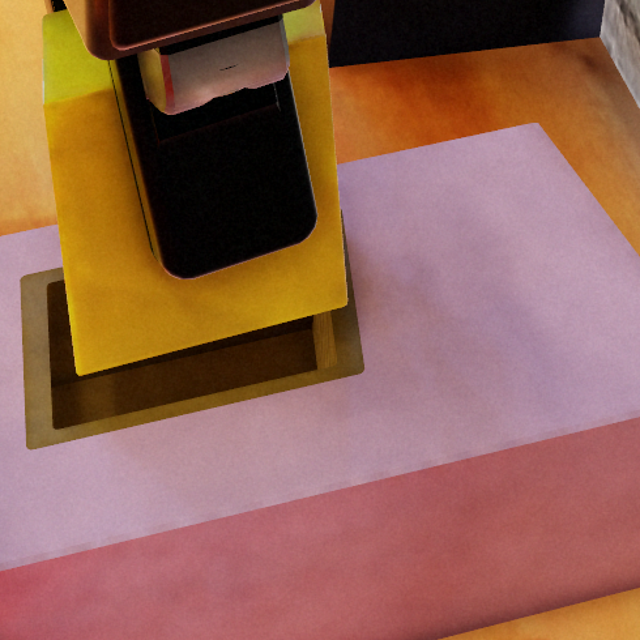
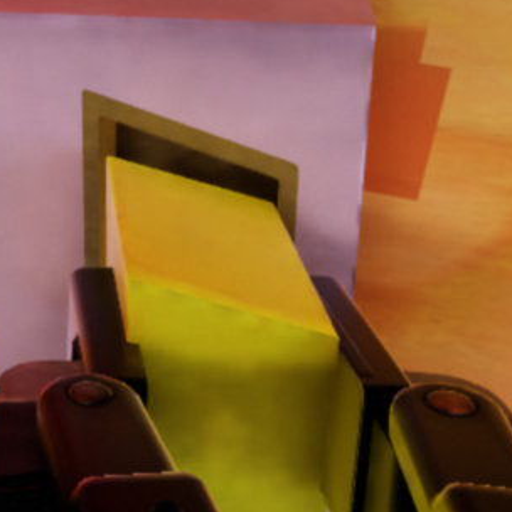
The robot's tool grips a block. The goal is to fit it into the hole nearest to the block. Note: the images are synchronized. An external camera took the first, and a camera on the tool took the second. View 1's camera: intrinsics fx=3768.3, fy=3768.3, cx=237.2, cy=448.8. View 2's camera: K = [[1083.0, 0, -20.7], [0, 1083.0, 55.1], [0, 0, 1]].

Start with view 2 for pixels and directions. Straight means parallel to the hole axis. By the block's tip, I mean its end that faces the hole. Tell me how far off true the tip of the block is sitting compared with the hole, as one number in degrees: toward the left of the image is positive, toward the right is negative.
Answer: 12.4°
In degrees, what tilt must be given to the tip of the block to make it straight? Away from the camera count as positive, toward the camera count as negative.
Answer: -4.0°
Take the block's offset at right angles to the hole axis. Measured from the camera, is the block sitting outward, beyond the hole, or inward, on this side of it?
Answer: Outward
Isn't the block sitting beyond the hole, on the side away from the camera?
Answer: Yes
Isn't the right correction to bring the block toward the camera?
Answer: Yes
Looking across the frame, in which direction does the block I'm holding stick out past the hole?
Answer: To the right.
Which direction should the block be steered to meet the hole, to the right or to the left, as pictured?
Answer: It should be steered to the left.
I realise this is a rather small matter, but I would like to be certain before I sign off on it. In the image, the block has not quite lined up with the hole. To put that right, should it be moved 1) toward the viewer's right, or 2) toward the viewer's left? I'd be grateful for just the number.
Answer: 2
